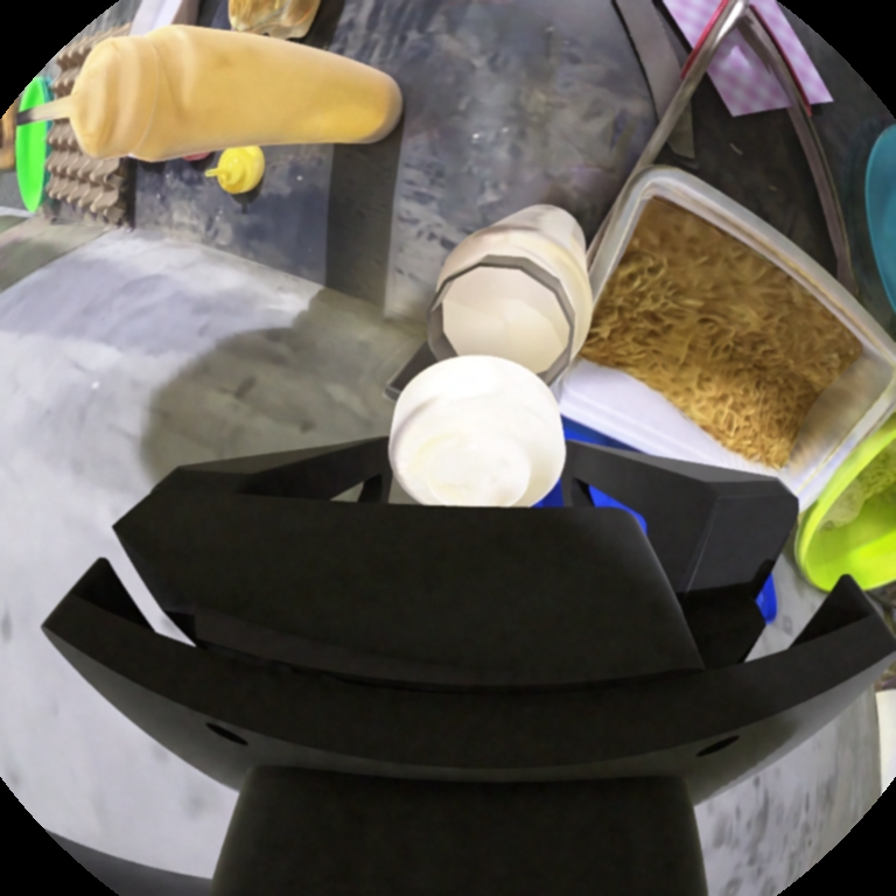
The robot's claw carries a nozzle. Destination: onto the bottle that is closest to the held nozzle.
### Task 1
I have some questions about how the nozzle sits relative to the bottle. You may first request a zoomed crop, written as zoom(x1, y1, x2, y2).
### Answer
zoom(290, 240, 630, 580)
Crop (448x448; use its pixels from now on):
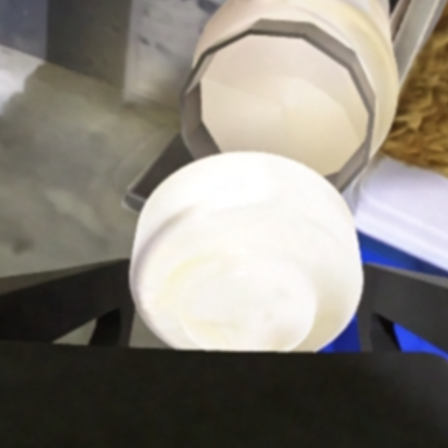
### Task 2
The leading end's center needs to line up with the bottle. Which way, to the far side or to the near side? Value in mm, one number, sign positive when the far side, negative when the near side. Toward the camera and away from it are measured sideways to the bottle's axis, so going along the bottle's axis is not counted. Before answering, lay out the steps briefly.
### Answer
Leading end at (247, 247), bottle at (273, 127)
Gap along the axis ≈ 19.2 mm
Pushed straight on, it lands at (264, 206)
Its miss has a component of 76.3 px to the far side
Scale that way ≈ 3.3 px/mm
Offset = 76.3 / 3.3 = 23.1 mm
=> -23.1
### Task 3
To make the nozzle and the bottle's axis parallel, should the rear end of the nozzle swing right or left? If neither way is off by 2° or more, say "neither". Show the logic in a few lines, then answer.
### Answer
Leading end at (247, 247)
20 mm back along its center line: (247, 311)
If it were straight, that would be at (224, 302)
The difference has a component of 24.8 px right
At about 4.62 px/mm, that's 24.8 / 4.62 = 5.4 mm
Its rear end leans asin(5.4 / 20) = 16° that way, so its leading end points left
=> left
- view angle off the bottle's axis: 26°
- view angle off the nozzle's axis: 44°
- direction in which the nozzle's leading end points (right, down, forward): [0.05, -0.73, 0.68]
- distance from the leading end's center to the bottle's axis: 24.0 mm
